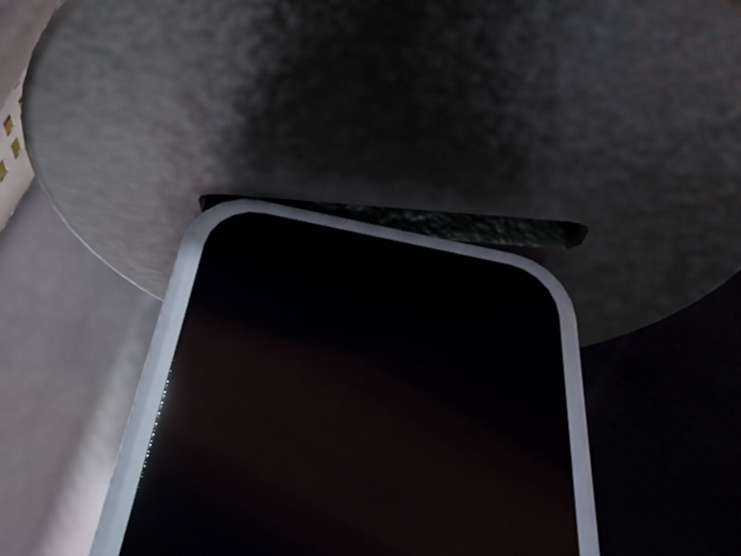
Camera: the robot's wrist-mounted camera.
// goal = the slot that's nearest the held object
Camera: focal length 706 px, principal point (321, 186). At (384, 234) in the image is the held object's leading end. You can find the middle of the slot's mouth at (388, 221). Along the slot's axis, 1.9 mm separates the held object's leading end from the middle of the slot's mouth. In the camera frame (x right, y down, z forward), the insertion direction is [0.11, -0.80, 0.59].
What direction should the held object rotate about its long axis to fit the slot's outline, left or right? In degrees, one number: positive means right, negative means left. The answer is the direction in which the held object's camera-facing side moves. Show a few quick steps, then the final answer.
Across its leading end, its midline runs from (231, 202) to (533, 265)
Matched to the slot, that would run from (232, 219) to (542, 250)
So it's rolled about 11° right
So: -11
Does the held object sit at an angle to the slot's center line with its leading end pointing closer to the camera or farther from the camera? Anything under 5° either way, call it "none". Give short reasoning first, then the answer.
Leading end at (384, 234)
50 mm back along its center line: (361, 486)
If it were straight, that would be at (368, 488)
The difference has a component of 1.5 px closer to the camera
At about 1.57 px/mm, that's 1.5 / 1.57 = 1.0 mm
Its tail end leans asin(1.0 / 50) = 1° that way, so its leading end points farther from the camera
So: none
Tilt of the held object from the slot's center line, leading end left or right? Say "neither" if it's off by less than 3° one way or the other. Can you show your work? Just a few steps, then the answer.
Leading end at (384, 234)
50 mm back along its center line: (361, 486)
If it were straight, that would be at (368, 488)
The difference has a component of 6.4 px left
At about 6.1 px/mm, that's 6.4 / 6.1 = 1.0 mm
Its tail end leans asin(1.0 / 50) = 1° that way, so its leading end points right
So: neither
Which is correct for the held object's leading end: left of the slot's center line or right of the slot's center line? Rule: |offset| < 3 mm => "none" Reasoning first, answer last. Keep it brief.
Leading end at (384, 234), slot at (388, 221)
Gap along the axis ≈ 1.9 mm
Pushed straight in, it lands at (384, 226)
Its miss has a component of 3.4 px left
Scale that way ≈ 4.84 px/mm
Offset = 3.4 / 4.84 = 0.7 mm
So: none
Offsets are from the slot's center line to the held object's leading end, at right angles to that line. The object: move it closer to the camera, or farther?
Closer
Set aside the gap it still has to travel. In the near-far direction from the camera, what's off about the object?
It's too far from the camera.
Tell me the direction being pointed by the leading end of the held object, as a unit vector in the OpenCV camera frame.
[0.13, -0.79, 0.61]
